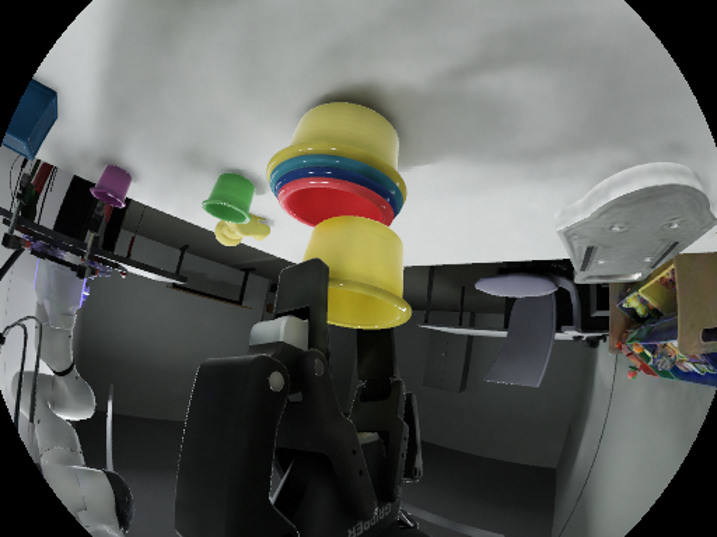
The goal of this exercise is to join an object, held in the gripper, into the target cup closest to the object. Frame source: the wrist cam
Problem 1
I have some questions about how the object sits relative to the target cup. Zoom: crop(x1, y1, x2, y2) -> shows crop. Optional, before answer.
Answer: crop(240, 70, 510, 340)
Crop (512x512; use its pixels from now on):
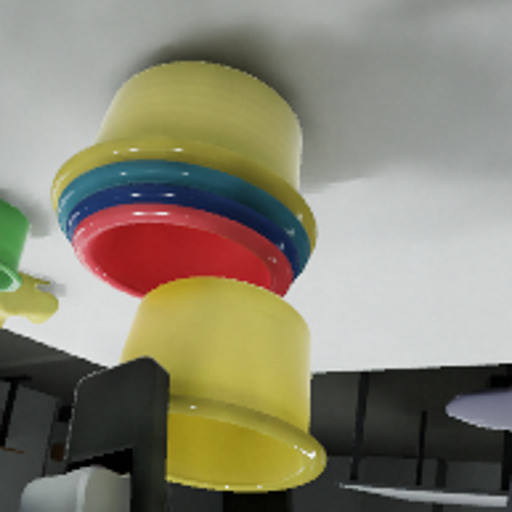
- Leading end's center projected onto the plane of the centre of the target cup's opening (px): (231, 282)
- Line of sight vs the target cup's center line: 66 deg
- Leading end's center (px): (223, 328)
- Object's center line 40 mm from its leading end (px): (200, 454)
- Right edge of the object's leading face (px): (305, 345)
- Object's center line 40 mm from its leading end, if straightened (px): (200, 461)

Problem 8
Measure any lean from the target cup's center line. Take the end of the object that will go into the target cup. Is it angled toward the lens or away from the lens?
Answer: Away from the lens
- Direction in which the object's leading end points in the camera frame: [0.15, -0.87, 0.46]
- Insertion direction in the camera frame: [0.16, -0.96, 0.23]
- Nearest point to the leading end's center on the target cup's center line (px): (170, 318)
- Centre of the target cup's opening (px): (179, 273)
